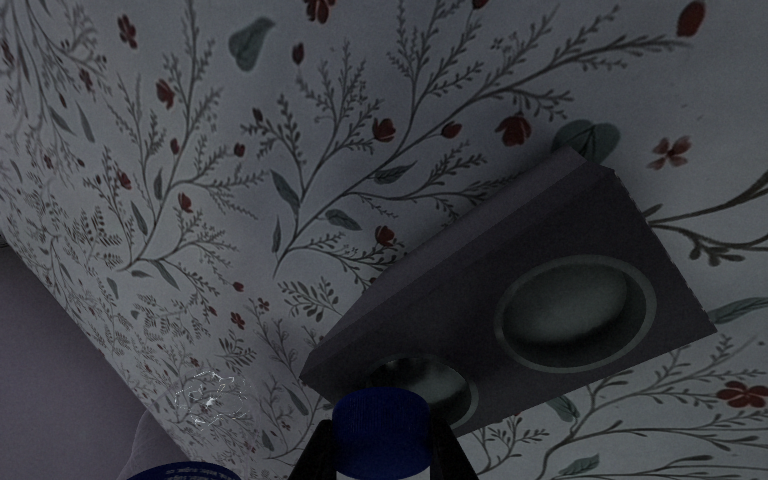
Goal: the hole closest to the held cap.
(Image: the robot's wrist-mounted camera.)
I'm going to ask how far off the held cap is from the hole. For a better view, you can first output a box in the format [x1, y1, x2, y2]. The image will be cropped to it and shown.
[290, 200, 570, 480]
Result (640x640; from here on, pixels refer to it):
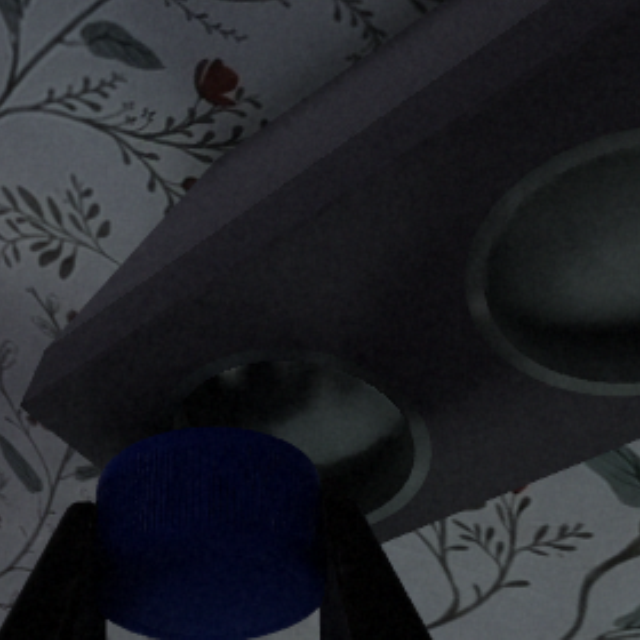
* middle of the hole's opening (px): [290, 449]
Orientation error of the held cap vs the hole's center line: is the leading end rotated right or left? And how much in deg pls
8° left
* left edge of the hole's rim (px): [172, 435]
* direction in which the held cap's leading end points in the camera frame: [-0.03, -0.53, 0.85]
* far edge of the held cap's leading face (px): [206, 544]
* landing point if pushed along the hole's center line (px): [214, 443]
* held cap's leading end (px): [208, 490]
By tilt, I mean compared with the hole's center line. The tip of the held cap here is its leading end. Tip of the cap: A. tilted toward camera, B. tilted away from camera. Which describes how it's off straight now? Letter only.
A
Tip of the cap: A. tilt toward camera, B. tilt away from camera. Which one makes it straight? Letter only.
B
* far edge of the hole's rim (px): [282, 525]
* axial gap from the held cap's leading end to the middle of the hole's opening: 7.1 mm
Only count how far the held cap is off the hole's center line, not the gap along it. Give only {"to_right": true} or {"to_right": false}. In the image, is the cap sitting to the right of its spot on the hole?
{"to_right": false}
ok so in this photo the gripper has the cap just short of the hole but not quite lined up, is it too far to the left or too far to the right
too far to the left
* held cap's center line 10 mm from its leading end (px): [210, 575]
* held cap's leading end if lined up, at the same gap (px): [290, 498]
